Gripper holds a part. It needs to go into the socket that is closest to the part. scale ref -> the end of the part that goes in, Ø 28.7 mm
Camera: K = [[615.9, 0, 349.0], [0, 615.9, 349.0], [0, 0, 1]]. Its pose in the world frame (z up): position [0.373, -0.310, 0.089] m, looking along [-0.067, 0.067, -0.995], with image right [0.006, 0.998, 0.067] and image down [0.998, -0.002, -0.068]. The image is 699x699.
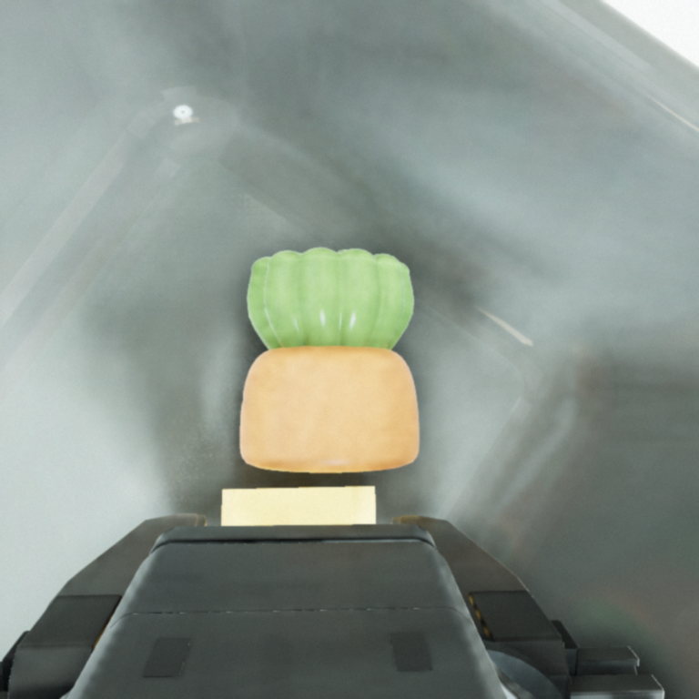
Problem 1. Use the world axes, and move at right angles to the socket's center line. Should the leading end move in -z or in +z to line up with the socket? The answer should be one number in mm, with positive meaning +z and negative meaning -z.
-0.2

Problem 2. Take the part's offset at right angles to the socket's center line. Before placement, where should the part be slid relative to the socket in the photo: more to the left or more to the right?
It should be slid more to the right.

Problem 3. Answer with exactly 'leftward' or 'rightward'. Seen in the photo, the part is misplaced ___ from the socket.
leftward

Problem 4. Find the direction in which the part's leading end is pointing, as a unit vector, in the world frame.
[-0.99, -0.01, -0.15]

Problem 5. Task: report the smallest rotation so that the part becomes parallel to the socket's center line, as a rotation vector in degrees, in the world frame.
[0, 8, -1]

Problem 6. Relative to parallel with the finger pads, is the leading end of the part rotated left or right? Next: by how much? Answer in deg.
Left, 1 degree

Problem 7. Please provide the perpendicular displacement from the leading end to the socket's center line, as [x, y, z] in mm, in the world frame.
[0.0, 6.4, -0.2]

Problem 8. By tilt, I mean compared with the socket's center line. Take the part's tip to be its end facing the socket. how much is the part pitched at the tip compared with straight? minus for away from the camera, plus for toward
-8°
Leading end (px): x=298, y=487
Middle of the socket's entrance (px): x=329, y=462
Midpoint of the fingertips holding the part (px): x=299, y=562
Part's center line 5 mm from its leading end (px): x=298, y=512
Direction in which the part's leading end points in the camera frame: [-0.03, -0.98, 0.22]
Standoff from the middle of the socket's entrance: 4.8 mm
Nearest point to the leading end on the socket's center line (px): x=329, y=486
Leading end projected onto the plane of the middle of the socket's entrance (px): x=298, y=463
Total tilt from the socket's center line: 8 degrees
